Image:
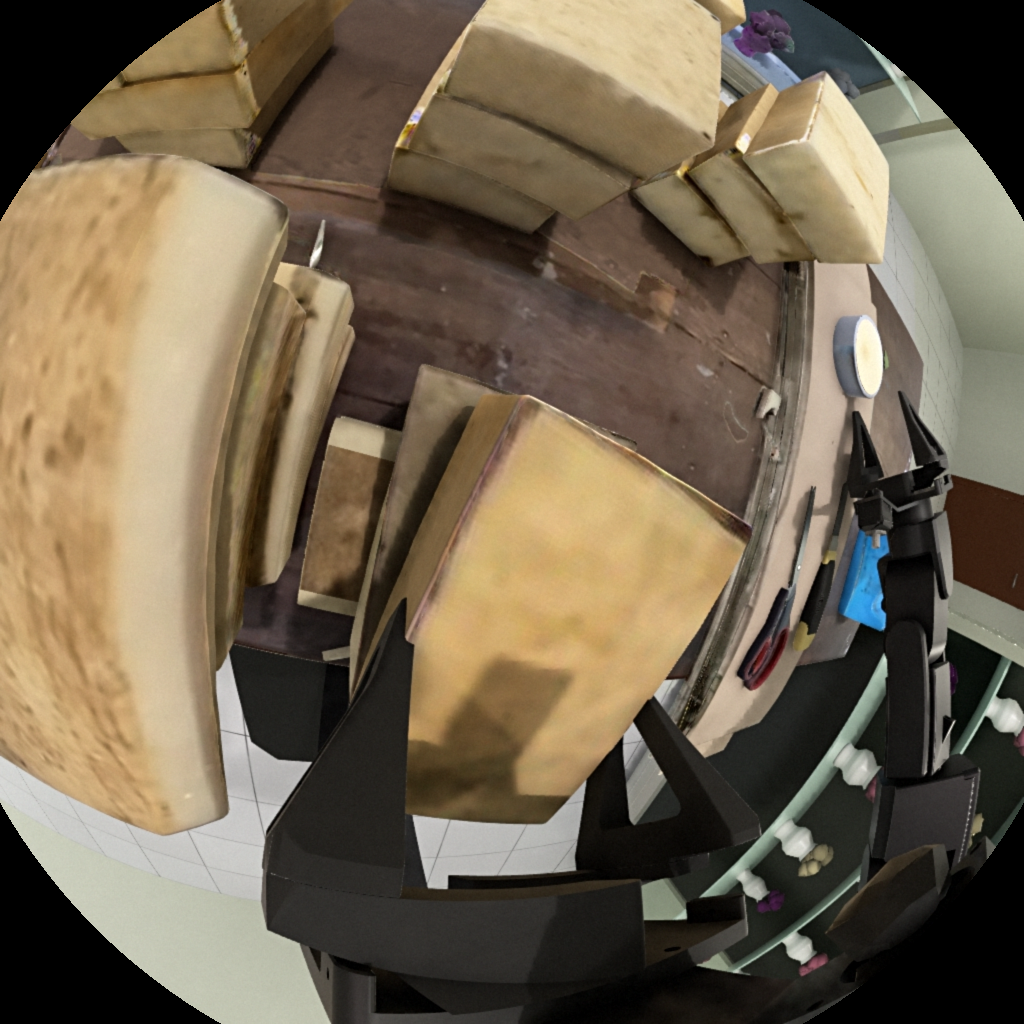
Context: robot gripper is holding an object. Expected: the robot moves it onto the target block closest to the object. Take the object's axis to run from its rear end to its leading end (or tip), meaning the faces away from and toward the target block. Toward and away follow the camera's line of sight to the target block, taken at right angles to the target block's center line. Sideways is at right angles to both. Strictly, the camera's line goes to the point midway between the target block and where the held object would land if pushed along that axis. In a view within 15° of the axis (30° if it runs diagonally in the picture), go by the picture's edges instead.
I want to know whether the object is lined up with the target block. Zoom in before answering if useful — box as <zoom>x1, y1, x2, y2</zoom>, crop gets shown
<zoom>220, 200, 790, 770</zoom>
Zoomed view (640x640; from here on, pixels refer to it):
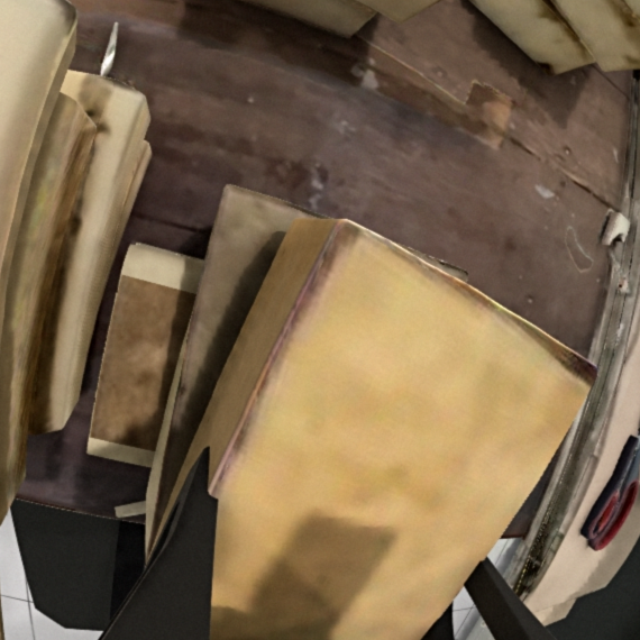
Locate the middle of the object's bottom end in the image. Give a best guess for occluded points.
[318, 460]
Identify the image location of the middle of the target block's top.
[298, 429]
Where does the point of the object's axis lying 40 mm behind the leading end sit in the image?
[352, 532]
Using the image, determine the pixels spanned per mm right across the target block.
2.8
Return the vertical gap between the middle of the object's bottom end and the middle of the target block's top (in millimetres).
12.5 mm
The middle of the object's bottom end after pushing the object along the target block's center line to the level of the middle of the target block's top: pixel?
[308, 444]
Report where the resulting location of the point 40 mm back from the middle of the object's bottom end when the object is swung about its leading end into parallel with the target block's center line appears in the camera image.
[361, 527]
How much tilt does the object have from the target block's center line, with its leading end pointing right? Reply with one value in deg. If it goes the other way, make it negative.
4
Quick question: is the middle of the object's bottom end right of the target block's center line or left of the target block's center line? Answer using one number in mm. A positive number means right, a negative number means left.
0.2
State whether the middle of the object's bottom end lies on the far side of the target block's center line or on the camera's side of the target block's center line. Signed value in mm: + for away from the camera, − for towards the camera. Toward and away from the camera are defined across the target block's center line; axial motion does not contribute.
7.4
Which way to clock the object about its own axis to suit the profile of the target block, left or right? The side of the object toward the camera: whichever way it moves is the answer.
left
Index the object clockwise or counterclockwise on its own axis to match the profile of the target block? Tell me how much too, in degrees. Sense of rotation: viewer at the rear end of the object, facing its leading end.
counterclockwise, 8 deg
